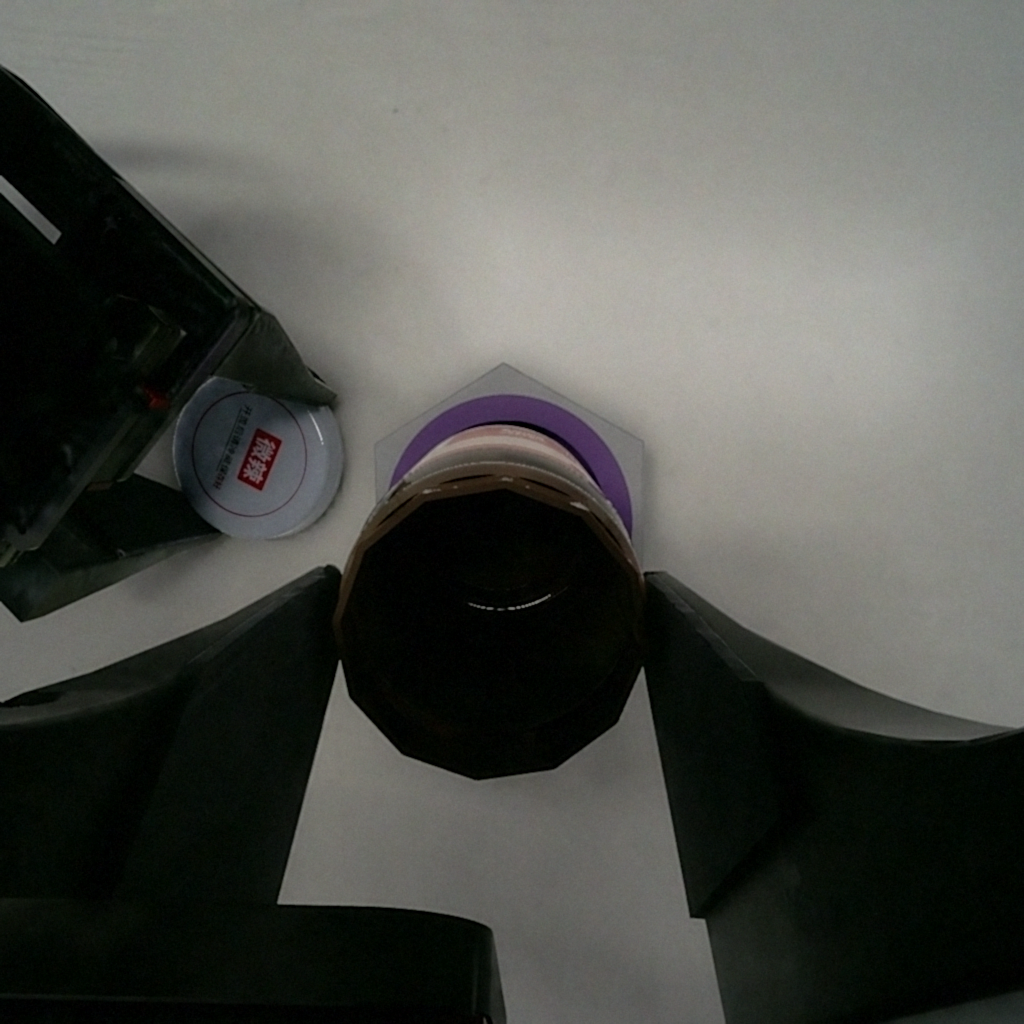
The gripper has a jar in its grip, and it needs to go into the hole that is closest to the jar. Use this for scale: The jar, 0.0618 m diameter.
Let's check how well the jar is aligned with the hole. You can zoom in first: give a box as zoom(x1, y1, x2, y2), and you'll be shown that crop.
zoom(230, 210, 790, 770)
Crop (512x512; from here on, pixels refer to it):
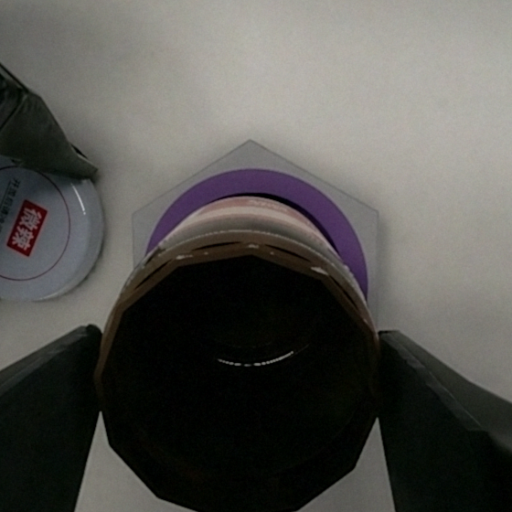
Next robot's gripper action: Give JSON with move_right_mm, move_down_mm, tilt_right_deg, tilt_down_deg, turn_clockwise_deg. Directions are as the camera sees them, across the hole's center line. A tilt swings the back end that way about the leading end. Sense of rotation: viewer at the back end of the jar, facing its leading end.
{"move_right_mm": -0.6, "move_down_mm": 0.4, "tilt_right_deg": -11, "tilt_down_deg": -5, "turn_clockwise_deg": 0}
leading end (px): [246, 287]
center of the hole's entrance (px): [251, 284]
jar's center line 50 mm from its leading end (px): [243, 326]
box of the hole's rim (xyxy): [163, 191, 344, 375]
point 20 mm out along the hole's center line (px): [239, 291]
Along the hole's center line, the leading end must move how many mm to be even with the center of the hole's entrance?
Hard to tell from nearly end-on: about 6 to 30 mm. A look from the side would help.
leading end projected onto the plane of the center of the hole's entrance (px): [253, 283]
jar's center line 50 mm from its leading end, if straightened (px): [208, 310]
